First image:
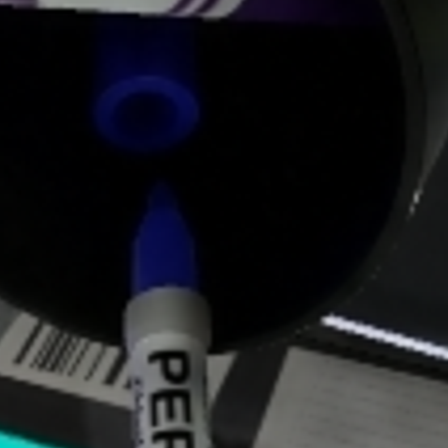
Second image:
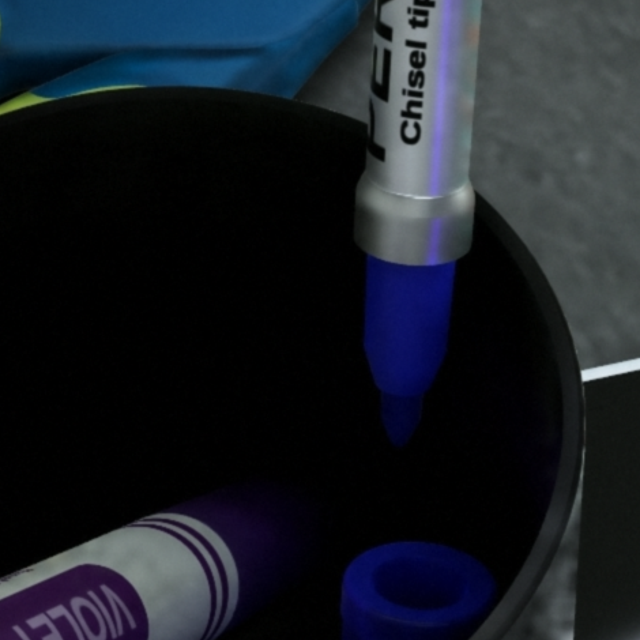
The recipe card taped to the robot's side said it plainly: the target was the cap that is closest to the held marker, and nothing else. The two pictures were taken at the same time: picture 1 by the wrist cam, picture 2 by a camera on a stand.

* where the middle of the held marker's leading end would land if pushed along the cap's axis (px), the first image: [159, 101]
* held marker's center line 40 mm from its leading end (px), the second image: [424, 78]

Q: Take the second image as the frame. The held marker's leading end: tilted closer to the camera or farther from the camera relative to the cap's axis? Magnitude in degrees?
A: closer, 0.9°
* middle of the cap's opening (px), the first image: [145, 116]
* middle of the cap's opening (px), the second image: [420, 581]
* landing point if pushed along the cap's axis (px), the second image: [387, 573]
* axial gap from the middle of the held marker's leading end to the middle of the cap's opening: 16 mm
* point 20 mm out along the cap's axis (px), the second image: [435, 414]
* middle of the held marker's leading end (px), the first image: [160, 183]
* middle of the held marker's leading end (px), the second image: [398, 443]
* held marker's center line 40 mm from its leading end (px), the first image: [171, 418]
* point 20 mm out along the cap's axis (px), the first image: [147, 221]
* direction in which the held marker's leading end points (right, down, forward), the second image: [-0.09, 0.87, 0.48]

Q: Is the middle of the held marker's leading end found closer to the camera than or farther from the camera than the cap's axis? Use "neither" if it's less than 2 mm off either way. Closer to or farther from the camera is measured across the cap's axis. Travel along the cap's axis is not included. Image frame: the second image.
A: neither

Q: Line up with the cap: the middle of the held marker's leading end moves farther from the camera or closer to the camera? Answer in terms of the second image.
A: closer

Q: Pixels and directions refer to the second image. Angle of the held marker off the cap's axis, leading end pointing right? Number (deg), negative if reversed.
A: 0.6

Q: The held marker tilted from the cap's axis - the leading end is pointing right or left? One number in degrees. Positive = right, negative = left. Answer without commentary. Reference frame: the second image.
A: 0.6
